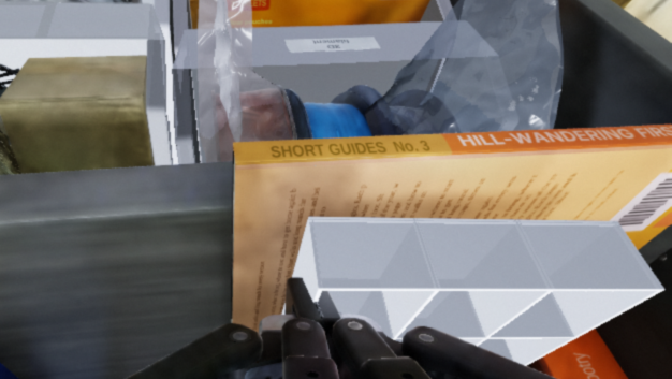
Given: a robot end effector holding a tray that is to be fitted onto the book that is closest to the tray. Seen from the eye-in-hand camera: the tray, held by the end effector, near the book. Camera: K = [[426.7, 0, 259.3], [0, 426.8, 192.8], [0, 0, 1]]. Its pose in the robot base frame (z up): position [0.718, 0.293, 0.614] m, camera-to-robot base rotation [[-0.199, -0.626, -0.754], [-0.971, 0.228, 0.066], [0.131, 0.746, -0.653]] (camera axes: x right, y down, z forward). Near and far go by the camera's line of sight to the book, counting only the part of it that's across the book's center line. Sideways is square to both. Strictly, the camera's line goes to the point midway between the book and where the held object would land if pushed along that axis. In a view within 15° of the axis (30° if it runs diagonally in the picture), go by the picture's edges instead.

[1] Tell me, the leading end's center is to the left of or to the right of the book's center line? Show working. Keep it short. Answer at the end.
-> Leading end at (421, 276), book at (455, 258)
Gap along the axis ≈ 9.8 mm
Pushed straight on, it lands at (413, 257)
Its miss has a component of 37.1 px to the left
Scale that way ≈ 2.24 px/mm
Offset = 37.1 / 2.24 = 16.6 mm
Answer: left
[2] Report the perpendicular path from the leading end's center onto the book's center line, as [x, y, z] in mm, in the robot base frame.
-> [-10.0, -20.6, 0.0]
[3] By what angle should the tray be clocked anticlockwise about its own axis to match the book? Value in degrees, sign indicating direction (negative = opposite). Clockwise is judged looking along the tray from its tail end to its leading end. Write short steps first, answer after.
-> Across its leading end, its midline runs from (291, 275) to (545, 276)
Matched to the book, that would run from (291, 276) to (546, 276)
So it's rolled about 0°
Answer: 0
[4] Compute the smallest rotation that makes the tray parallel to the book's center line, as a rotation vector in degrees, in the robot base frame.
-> [6, 2, 0]
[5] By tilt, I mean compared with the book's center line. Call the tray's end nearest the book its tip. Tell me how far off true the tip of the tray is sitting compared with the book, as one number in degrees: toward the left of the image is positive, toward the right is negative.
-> -6°
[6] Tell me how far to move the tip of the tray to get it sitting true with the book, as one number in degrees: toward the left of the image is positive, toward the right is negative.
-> 6°
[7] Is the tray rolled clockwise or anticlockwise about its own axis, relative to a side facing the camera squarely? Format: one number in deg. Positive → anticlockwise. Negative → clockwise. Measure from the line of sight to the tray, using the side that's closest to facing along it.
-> -27
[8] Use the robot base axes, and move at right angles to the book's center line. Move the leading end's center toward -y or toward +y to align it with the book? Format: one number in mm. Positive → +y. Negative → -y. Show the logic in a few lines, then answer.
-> Move to the right ≈ 16.6 mm, along [0.30, -0.95, 0.00]
Move away from the viewer ≈ 15.8 mm, along [-0.95, -0.30, 0.00]
y: 16.6 × -0.95 + 15.8 × -0.3 = -20.5 mm
Answer: -20.5
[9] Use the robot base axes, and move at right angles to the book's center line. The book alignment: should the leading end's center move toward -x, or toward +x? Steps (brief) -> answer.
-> Move to the right ≈ 16.6 mm, along [0.30, -0.95, 0.00]
Move away from the viewer ≈ 15.8 mm, along [-0.95, -0.30, 0.00]
x: 16.6 × 0.3 + 15.8 × -0.95 = -10.0 mm
Answer: -x
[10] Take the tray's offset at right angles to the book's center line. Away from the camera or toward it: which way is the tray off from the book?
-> toward
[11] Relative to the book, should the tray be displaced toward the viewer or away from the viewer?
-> Away from the viewer
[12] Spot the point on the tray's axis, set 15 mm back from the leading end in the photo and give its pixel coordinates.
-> (430, 308)
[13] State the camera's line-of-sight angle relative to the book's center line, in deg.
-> 64 degrees
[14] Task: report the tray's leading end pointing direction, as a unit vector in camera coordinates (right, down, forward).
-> [-0.03, -0.78, 0.62]
